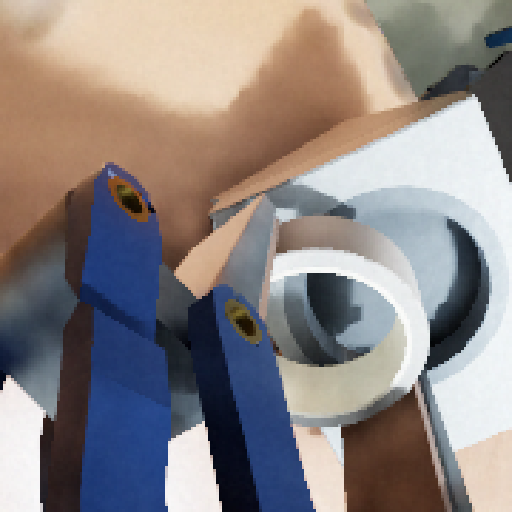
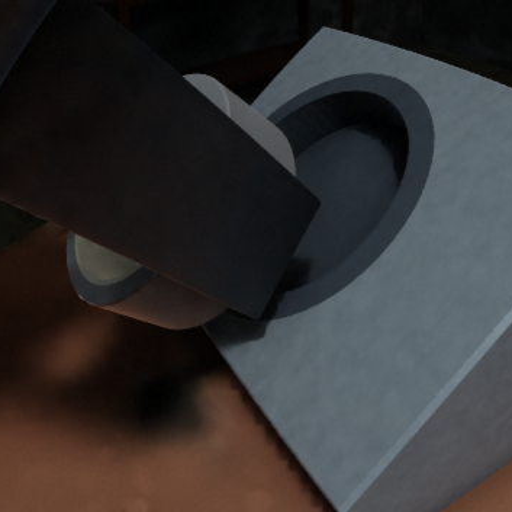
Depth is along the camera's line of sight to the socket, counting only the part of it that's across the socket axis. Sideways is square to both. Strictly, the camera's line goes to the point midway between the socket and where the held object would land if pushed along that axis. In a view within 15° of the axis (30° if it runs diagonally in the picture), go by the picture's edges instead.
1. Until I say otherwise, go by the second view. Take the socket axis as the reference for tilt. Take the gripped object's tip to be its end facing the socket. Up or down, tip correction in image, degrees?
Down 3°
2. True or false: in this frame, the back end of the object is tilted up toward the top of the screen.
False
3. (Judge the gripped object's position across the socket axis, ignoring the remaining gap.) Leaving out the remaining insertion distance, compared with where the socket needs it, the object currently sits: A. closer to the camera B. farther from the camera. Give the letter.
B
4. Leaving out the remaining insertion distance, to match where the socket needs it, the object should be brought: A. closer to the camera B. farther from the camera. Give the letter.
A
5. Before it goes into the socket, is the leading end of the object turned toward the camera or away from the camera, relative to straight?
away
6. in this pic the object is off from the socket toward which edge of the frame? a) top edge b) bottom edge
b
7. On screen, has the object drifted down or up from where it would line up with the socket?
Down
